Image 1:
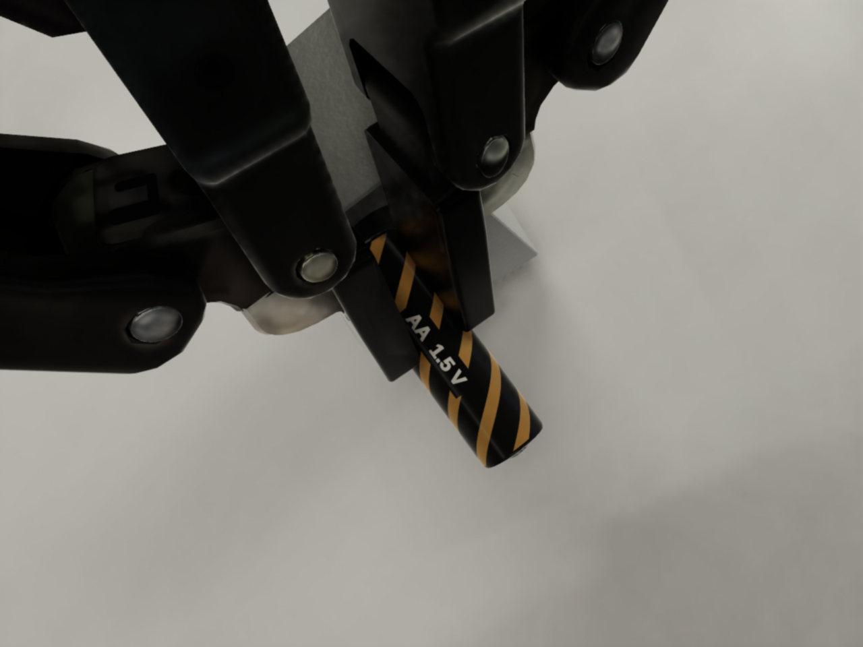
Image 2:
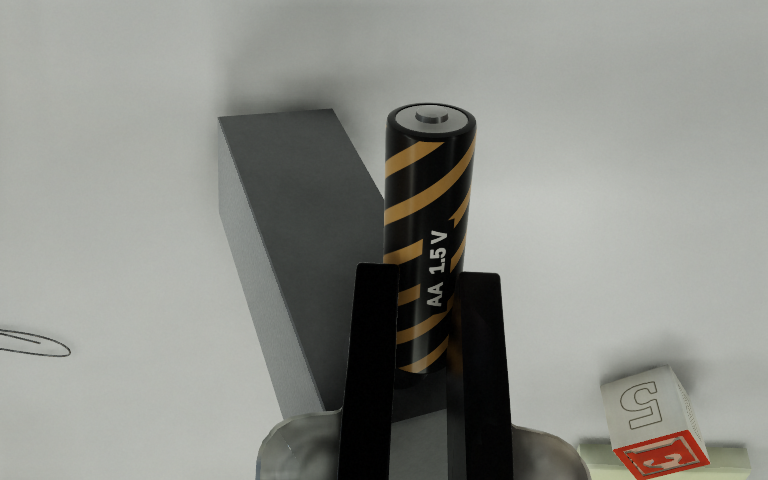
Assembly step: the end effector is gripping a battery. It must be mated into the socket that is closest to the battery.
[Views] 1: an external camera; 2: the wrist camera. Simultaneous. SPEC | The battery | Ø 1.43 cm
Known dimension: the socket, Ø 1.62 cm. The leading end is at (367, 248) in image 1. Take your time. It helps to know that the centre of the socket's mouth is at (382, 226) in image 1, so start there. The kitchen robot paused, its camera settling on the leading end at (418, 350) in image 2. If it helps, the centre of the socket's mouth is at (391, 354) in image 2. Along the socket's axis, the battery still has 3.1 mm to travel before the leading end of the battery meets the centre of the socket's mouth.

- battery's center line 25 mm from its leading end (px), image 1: (442, 349)
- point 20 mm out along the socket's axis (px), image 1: (428, 309)
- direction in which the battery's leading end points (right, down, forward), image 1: [-0.60, -0.80, 0.06]
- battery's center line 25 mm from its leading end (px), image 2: (424, 244)
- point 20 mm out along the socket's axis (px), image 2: (410, 287)
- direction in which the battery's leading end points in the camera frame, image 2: [-0.01, 0.84, 0.55]
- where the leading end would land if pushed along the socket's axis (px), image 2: (415, 359)
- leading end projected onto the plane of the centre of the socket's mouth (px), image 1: (360, 236)
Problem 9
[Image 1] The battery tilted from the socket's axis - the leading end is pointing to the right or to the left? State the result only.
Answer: left
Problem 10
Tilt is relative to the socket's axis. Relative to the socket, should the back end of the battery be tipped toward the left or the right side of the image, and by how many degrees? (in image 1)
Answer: Toward the left side, 7.5 degrees
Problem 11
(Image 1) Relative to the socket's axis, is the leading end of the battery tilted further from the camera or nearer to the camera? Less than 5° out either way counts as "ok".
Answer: nearer
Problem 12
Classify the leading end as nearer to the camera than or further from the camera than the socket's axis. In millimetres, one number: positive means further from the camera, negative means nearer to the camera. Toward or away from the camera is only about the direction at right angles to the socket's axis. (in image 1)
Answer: -0.9
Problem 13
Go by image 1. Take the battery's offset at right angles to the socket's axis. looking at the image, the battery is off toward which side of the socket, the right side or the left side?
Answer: the left side
